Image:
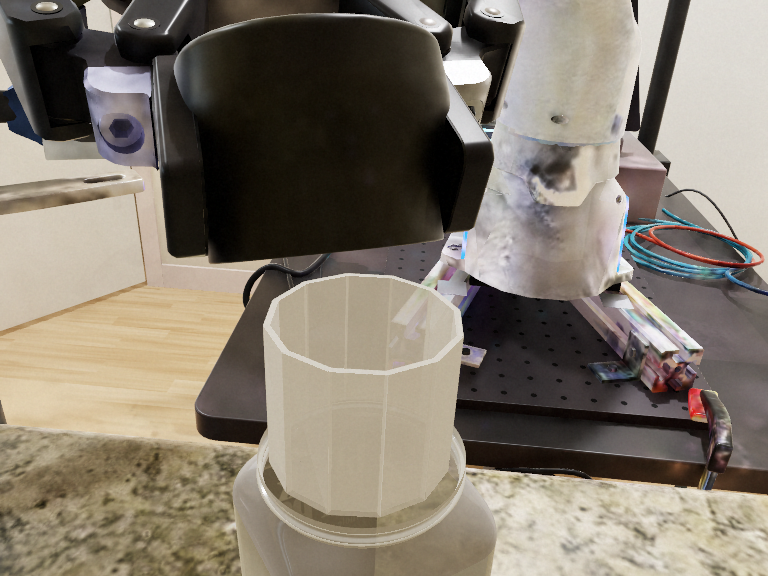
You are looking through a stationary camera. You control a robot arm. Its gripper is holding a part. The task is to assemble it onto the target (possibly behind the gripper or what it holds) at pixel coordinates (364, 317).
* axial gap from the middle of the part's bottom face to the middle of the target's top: 13.4 mm
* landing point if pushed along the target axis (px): [327, 310]
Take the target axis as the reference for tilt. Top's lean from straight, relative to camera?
24° away from the camera.
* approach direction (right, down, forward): [-0.04, 0.88, 0.46]
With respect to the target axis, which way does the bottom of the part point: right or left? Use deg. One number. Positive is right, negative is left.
7
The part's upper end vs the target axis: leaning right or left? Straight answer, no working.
left
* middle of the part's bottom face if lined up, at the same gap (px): [366, 259]
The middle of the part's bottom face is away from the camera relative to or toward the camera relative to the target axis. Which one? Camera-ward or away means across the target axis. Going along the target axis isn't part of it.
away
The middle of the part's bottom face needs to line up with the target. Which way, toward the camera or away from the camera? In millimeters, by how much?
toward, 2.9 mm
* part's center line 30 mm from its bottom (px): [312, 102]
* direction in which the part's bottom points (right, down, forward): [0.10, 0.99, 0.08]
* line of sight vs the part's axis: 89 degrees
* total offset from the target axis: 8.2 mm
